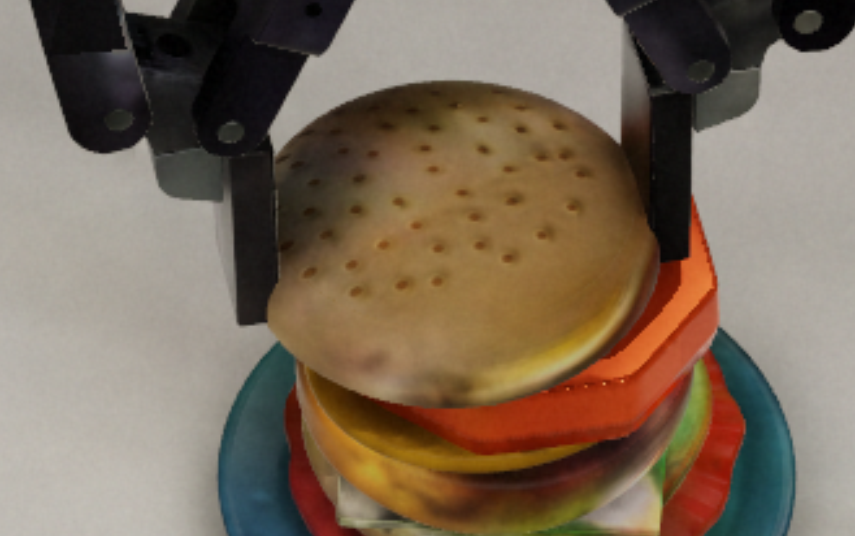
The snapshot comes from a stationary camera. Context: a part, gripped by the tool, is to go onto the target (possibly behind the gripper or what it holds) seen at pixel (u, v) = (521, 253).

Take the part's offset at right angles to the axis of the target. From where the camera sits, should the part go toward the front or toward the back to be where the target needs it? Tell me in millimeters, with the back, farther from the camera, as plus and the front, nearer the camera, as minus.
+6.4 mm
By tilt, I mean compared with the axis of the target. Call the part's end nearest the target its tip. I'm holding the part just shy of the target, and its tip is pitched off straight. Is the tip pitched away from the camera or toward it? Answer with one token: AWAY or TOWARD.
TOWARD
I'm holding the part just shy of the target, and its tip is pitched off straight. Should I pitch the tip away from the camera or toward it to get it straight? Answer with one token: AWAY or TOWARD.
AWAY
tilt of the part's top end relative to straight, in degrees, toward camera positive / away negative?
-3.9°
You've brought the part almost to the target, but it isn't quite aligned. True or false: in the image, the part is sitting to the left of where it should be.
True
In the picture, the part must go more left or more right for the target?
More right
